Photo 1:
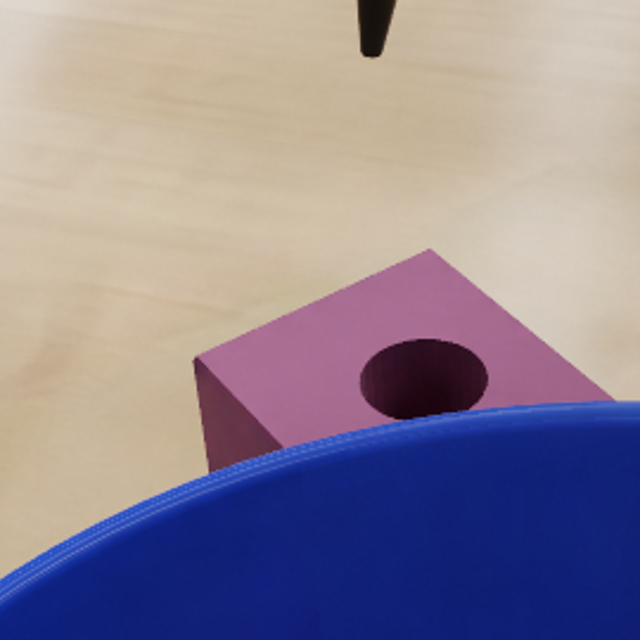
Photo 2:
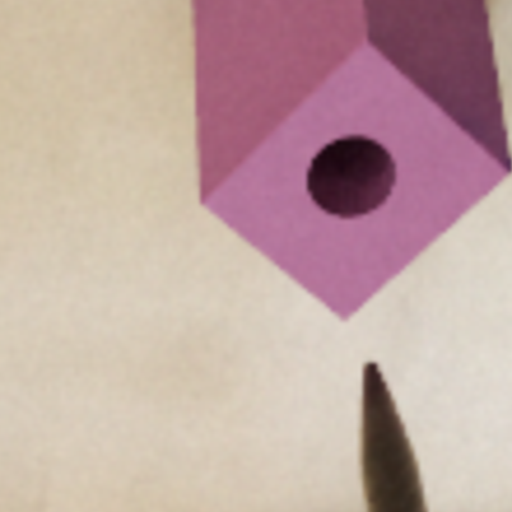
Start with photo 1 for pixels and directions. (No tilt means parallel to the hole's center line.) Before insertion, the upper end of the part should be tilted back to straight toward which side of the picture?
Left

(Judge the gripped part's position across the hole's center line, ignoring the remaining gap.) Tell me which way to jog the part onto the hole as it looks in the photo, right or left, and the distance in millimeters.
Right, 3.0 millimeters

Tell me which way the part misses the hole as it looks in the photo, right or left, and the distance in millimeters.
Left, 3.0 millimeters

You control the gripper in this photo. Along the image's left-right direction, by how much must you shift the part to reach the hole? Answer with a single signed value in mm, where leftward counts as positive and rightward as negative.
-3.0 mm
